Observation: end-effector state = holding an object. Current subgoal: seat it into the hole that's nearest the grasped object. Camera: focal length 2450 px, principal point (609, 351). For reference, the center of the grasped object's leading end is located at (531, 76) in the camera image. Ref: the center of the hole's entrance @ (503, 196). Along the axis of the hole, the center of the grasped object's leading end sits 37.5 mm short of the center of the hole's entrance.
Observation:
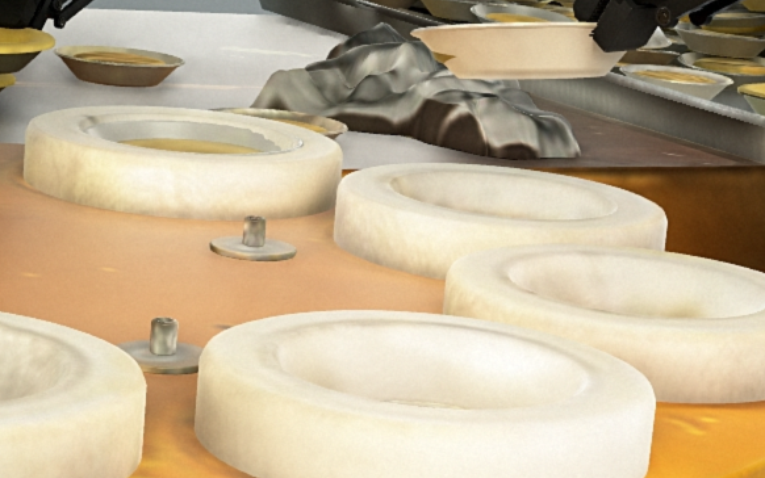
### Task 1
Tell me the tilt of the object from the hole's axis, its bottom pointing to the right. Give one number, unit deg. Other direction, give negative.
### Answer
7
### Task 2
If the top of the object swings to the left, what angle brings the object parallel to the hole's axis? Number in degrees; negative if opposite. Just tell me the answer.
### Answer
-7
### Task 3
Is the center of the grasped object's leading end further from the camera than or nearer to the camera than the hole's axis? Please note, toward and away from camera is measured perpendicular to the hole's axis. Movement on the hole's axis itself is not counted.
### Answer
Further
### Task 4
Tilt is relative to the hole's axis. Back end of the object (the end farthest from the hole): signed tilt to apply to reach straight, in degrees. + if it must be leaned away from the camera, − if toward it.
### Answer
-9°
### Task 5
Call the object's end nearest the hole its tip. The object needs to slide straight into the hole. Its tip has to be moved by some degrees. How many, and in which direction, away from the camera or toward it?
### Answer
9 degrees, away from the camera.
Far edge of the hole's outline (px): (505, 178)
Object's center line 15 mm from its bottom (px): (530, 28)
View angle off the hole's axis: 80°
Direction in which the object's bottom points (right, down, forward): [0.02, 1.00, 0.08]
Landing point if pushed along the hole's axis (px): (519, 193)
